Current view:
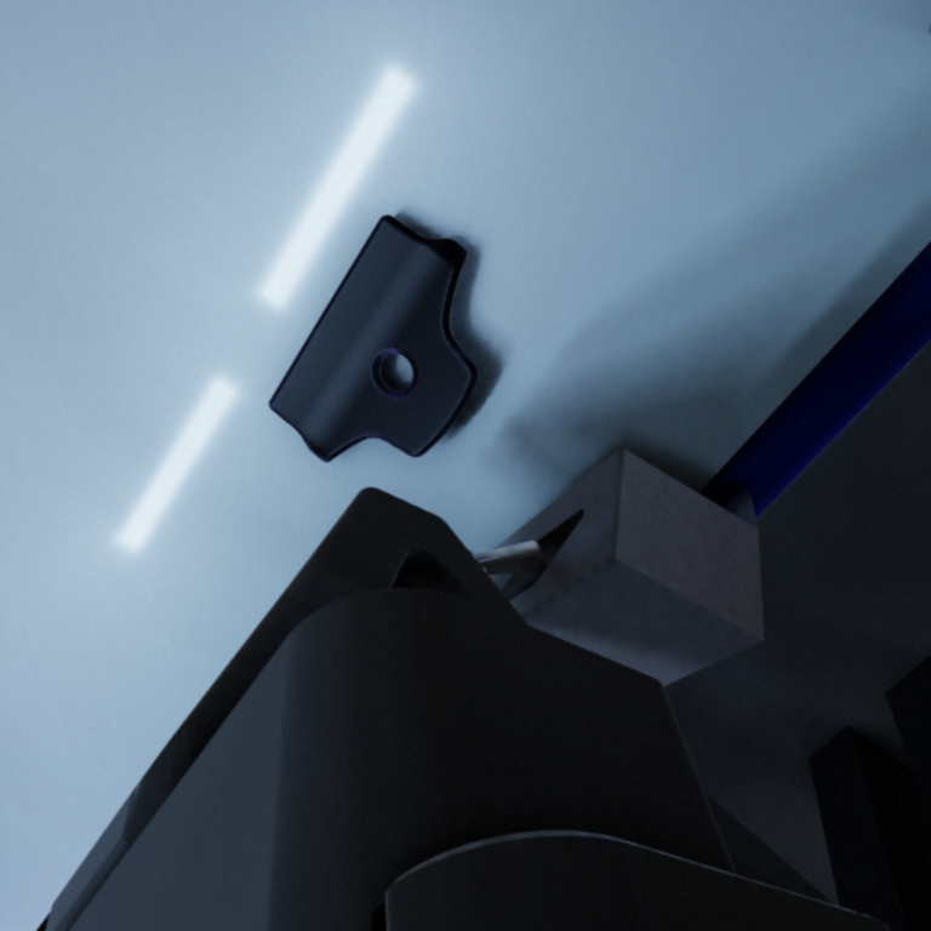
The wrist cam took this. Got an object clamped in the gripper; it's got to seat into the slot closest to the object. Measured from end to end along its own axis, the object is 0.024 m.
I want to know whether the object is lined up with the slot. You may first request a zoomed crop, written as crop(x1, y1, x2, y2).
crop(320, 460, 650, 790)
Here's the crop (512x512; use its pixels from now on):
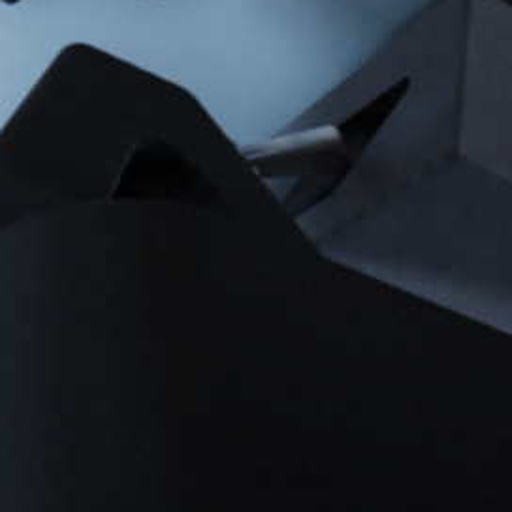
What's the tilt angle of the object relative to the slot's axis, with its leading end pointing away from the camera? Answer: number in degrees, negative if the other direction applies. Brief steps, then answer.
Leading end at (293, 221)
10 mm back along its center line: (210, 176)
If it were straight, that would be at (210, 179)
The difference has a component of 1.1 px away from the camera
At about 3.41 px/mm, that's 1.1 / 3.41 = 0.3 mm
Its tail end leans asin(0.3 / 10) = 2° that way, so its leading end points towards the camera
So: -2
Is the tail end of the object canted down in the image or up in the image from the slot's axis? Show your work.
Leading end at (293, 221)
10 mm back along its center line: (210, 176)
If it were straight, that would be at (210, 179)
The difference has a component of 3.2 px up in the image
At about 10.14 px/mm, that's 3.2 / 10.14 = 0.3 mm
Its tail end leans asin(0.3 / 10) = 2° that way, so its leading end points down in the image
So: Up
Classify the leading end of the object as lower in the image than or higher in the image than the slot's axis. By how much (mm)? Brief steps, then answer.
Leading end at (293, 221), slot at (333, 160)
Gap along the axis ≈ 0.7 mm
Pushed straight in, it lands at (299, 224)
Its miss has a component of 72.8 px down in the image
Scale that way ≈ 9.88 px/mm
Offset = 72.8 / 9.88 = 7.4 mm
So: Lower, 7.4 mm
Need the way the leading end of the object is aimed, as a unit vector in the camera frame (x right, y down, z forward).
[0.83, 0.49, 0.26]
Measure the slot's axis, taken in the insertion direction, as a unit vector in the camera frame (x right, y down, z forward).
[0.84, 0.46, 0.29]
